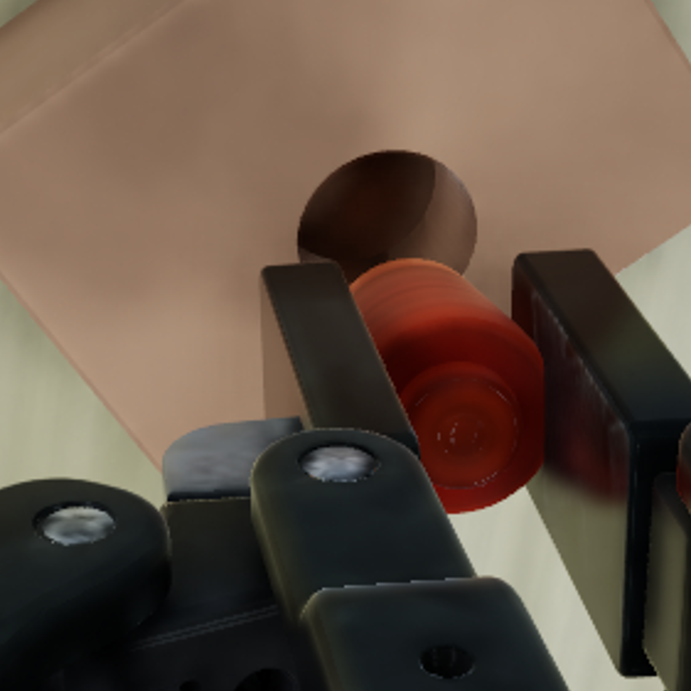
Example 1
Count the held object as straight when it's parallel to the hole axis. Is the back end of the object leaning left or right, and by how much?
Left, 5°

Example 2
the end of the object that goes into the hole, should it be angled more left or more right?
left

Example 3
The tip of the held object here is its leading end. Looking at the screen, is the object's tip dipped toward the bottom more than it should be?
Yes

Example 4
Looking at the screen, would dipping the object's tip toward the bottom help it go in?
No

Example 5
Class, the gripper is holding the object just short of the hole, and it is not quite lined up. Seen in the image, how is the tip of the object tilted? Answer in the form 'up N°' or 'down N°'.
down 6°

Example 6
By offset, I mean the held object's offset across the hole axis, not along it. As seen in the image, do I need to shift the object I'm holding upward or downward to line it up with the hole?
upward

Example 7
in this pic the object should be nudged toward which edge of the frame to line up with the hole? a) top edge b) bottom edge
a

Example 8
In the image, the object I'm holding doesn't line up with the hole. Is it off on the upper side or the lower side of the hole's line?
lower
